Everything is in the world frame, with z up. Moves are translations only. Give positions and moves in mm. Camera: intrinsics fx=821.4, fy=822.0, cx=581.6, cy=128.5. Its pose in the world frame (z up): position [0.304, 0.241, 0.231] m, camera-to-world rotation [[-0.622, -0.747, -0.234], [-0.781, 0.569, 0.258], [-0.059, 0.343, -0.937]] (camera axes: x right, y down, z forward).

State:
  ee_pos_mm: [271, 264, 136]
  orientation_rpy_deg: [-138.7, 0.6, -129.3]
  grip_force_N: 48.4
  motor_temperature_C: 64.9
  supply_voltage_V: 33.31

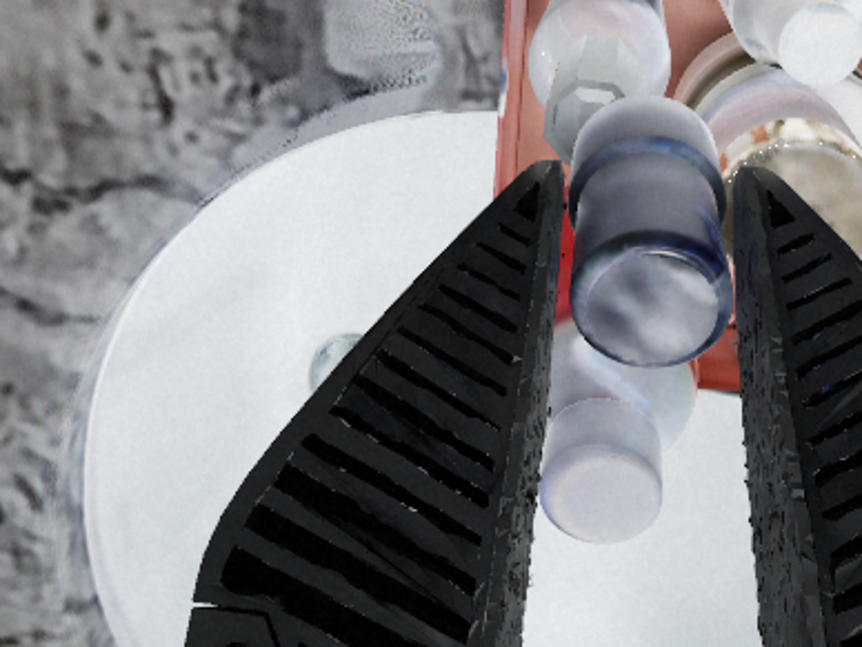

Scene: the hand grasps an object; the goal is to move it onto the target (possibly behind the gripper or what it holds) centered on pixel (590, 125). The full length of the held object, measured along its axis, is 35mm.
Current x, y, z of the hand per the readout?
[271, 264, 136]
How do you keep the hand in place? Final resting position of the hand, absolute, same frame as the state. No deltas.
[271, 264, 136]
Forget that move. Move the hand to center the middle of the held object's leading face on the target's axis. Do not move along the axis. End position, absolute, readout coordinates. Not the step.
[276, 271, 136]
